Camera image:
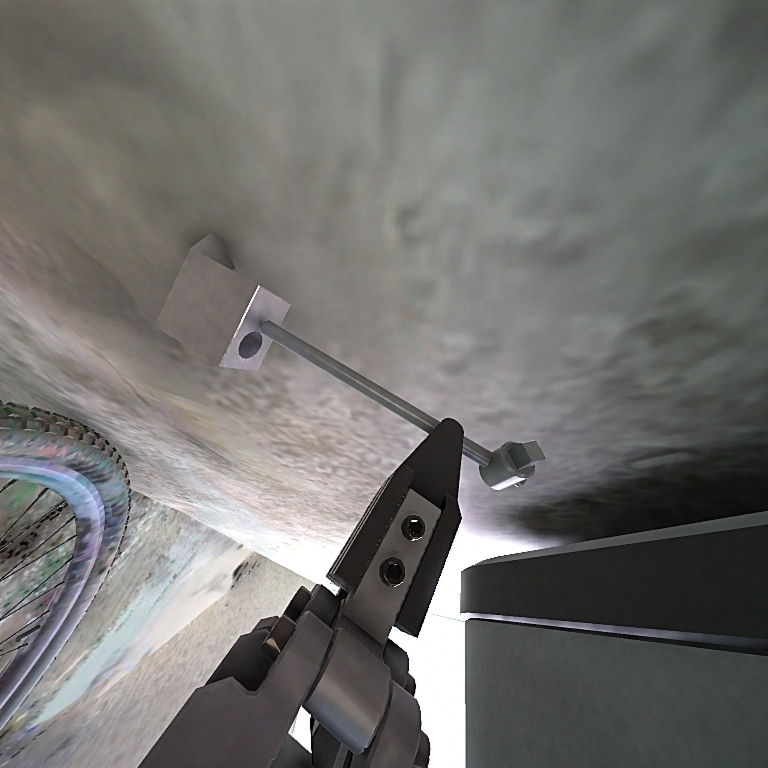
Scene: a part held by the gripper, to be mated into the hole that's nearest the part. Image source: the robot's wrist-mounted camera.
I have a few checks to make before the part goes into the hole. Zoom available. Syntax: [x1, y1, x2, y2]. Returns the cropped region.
[190, 240, 330, 380]
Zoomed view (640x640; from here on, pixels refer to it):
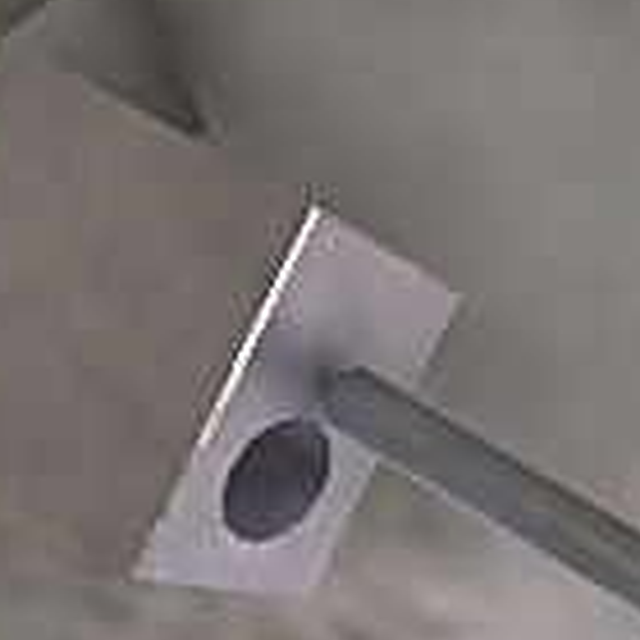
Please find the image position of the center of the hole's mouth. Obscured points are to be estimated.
(278, 481)
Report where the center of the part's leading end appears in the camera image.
(337, 391)
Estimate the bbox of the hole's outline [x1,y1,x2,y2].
[221, 417, 331, 542]
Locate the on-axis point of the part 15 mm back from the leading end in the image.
(479, 476)
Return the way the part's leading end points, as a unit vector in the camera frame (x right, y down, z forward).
[-0.85, -0.50, 0.12]
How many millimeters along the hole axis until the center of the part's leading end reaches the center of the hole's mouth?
0.4 mm
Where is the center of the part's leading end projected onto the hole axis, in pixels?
(282, 483)
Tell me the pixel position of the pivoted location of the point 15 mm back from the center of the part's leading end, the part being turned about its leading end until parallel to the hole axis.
(475, 470)
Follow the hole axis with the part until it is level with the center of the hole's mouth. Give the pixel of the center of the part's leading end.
(334, 389)
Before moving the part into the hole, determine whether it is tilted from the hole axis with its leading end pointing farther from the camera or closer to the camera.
closer
